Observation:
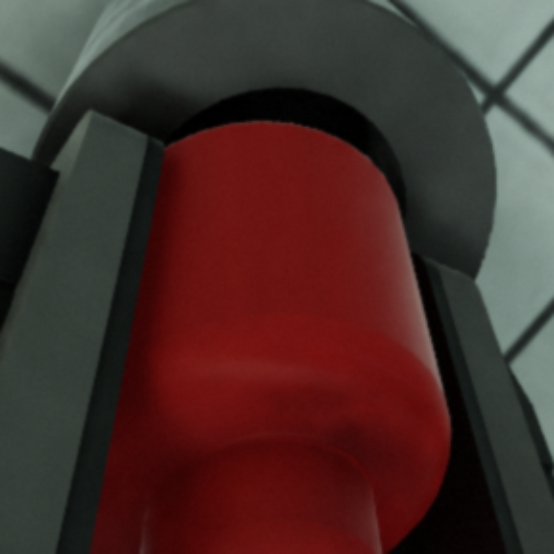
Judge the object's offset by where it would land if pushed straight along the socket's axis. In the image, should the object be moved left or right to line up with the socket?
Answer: Right
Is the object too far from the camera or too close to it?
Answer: Too close to the camera, by 2 mm.
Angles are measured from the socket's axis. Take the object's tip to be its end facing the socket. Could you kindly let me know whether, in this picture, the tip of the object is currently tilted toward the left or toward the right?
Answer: The tip is tilted toward the right.
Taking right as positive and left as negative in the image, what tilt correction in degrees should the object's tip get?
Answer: -6°
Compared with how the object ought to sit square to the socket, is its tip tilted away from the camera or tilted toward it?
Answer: Toward it
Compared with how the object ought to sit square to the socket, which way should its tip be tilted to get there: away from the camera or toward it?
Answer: Away from the camera
